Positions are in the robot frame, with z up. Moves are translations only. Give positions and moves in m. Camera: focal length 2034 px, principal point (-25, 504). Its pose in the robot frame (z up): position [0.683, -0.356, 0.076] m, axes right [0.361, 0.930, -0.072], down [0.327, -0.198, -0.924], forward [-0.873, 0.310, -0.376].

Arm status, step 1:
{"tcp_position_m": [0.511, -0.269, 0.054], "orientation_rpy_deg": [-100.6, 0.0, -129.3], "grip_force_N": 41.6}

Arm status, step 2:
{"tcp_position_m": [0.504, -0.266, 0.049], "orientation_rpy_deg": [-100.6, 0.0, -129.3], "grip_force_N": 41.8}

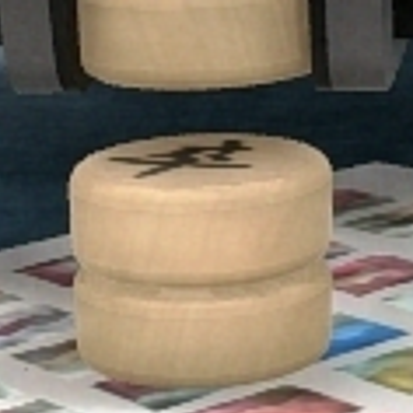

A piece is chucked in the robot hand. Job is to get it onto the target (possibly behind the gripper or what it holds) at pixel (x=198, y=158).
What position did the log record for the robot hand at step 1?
[0.511, -0.269, 0.054]
